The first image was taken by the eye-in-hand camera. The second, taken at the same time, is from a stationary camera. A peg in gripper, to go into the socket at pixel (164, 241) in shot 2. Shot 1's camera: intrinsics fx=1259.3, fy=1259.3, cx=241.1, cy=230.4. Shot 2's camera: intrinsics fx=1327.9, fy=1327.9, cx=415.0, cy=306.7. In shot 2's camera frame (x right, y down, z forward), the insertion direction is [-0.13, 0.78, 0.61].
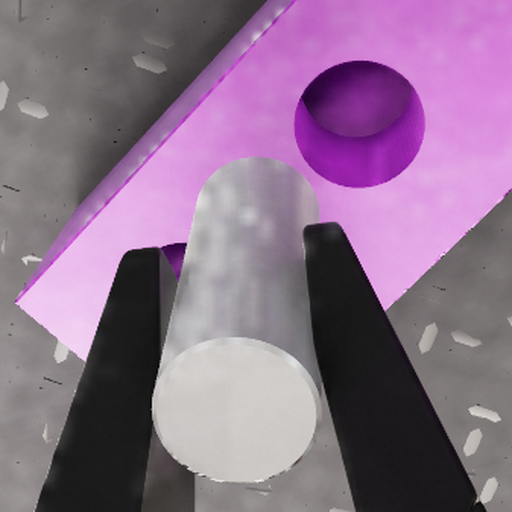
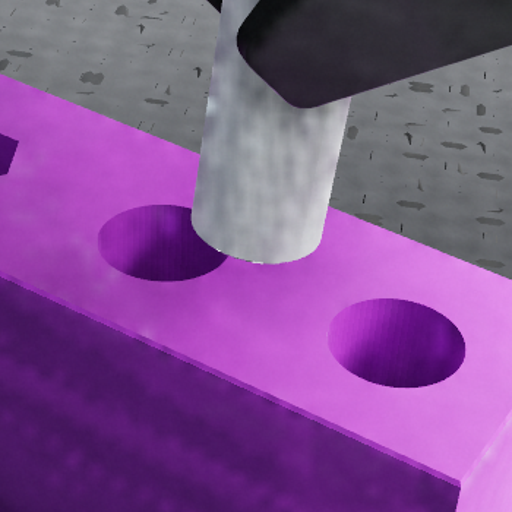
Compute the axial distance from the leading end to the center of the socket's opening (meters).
0.011 m
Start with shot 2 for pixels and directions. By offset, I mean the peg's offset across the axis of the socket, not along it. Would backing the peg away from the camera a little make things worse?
No
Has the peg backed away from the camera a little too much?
No
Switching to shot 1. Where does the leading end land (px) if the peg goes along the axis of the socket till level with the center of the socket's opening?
(262, 190)
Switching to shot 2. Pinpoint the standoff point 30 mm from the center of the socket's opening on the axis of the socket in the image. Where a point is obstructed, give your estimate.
(168, 37)
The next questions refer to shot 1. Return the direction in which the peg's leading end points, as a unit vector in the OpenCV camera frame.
[0.05, -0.40, 0.92]
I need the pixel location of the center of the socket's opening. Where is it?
(359, 125)
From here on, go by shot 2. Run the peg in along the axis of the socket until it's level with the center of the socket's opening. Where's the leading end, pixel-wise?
(251, 297)
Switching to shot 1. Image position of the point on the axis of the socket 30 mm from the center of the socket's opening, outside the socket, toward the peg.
(364, 186)
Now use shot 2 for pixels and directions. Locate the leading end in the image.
(256, 228)
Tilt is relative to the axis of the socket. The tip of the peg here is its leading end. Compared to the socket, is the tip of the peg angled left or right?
Left.
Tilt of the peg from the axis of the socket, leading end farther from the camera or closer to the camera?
closer
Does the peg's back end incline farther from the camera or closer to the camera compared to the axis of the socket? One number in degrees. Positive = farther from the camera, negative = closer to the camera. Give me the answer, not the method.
2
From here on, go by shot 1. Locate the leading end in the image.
(257, 213)
